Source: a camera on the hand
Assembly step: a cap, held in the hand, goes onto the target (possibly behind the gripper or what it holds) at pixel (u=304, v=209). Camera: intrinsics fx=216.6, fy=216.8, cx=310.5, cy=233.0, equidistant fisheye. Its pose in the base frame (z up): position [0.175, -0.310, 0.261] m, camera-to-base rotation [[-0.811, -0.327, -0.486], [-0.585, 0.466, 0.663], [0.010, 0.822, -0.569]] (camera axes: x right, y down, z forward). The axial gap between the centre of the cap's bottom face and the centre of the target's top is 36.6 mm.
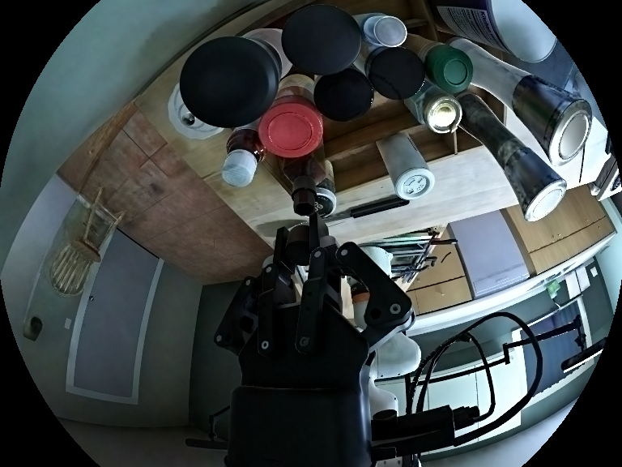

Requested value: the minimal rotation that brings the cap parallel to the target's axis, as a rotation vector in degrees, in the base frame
[-11, -13, 0]
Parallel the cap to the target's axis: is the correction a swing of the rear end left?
no
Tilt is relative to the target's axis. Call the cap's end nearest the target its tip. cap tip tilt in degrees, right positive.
4.9
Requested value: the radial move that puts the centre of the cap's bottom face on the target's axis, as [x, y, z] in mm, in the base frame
[-3.6, 5.3, 0.0]
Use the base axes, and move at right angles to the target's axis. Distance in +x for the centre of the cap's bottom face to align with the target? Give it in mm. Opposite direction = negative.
-3.6
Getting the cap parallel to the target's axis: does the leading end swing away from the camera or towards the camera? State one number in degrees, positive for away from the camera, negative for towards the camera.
-16.2
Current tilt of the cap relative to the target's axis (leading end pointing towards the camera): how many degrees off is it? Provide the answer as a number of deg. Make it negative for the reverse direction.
-16.2
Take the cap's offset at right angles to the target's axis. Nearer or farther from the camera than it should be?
nearer
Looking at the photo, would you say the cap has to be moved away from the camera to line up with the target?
Yes
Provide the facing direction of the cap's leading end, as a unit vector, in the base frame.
[-0.23, 0.18, -0.96]
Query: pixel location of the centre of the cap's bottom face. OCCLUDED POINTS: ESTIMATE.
(304, 237)
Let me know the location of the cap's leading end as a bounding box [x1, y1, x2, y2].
[288, 224, 319, 249]
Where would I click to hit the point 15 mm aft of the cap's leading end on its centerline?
(302, 249)
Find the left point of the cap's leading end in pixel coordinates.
(288, 236)
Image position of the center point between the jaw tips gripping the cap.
(302, 227)
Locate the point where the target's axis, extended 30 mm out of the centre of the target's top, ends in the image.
(304, 235)
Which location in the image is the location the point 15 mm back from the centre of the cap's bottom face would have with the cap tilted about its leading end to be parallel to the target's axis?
(304, 253)
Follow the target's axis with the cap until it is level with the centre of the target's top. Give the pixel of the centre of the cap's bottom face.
(304, 204)
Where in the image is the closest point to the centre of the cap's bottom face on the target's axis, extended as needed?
(304, 241)
